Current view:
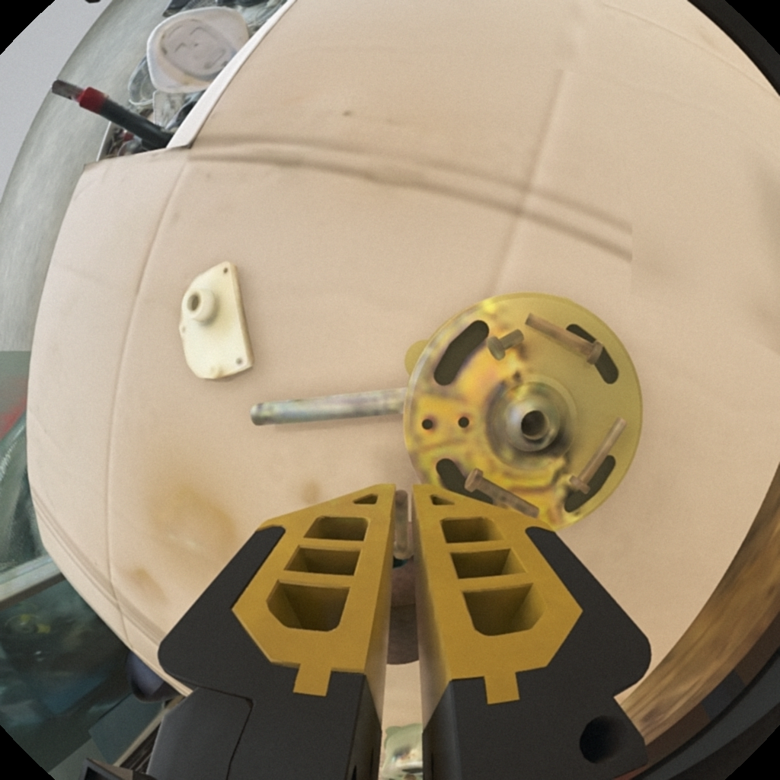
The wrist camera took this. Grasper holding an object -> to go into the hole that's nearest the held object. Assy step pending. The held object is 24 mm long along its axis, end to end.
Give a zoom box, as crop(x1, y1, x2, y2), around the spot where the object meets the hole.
crop(330, 440, 480, 590)
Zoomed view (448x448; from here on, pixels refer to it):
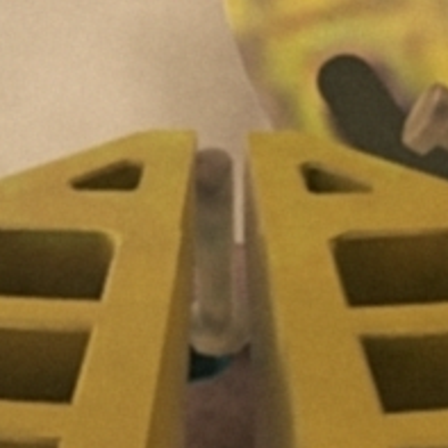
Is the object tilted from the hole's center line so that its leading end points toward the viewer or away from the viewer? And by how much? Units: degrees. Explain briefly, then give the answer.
If it were straight, the object would be seen about 45° from end-on
It's seen about 39° from end-on
Its rear end leans 45 - 39 = 6° toward the viewer, so its leading end points away from the viewer
So: Away, 6 degrees
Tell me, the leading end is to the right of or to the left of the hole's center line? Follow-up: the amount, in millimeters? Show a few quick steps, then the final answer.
Leading end at (218, 332), hole at (190, 352)
Gap along the axis ≈ 1.1 mm
Pushed straight in, it lands at (218, 339)
Its miss has a component of 28.7 px to the right
Scale that way ≈ 9.91 px/mm
Offset = 28.7 / 9.91 = 2.9 mm
So: Right, 2.9 mm
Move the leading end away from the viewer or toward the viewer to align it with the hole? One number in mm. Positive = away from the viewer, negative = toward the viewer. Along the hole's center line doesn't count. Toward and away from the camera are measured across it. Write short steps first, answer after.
Leading end at (218, 332), hole at (190, 352)
Gap along the axis ≈ 1.1 mm
Pushed straight in, it lands at (218, 339)
Its miss has a component of 12.6 px away from the viewer
Scale that way ≈ 6.85 px/mm
Offset = 12.6 / 6.85 = 1.8 mm
So: -1.8
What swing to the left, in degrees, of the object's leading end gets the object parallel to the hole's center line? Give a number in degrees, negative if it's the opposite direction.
1
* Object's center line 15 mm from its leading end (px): (214, 231)
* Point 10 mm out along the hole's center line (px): (187, 281)
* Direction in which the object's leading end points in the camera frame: [0.05, 0.91, 0.42]
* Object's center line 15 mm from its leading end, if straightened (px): (217, 220)
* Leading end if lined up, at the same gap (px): (190, 345)
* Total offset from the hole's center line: 3.4 mm
